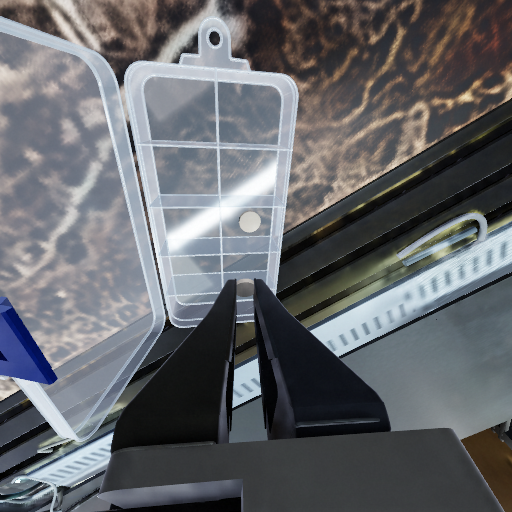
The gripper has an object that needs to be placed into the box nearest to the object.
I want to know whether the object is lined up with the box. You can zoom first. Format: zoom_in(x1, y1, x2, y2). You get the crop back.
zoom_in(180, 210, 300, 330)
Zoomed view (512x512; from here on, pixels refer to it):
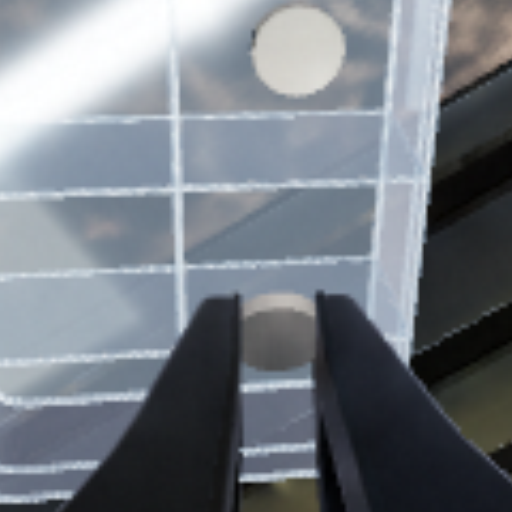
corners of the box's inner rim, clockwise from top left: (181, 192), (424, 181), (406, 334), (186, 349)
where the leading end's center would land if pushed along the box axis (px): (271, 288)
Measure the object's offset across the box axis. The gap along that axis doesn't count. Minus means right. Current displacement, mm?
4.5 mm
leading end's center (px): (276, 317)
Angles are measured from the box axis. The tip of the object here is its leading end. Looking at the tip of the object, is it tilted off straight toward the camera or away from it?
Toward
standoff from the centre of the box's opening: 6.2 mm
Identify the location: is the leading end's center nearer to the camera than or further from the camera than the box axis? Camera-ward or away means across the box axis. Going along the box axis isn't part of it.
further
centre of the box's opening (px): (302, 268)
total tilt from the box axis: 13°
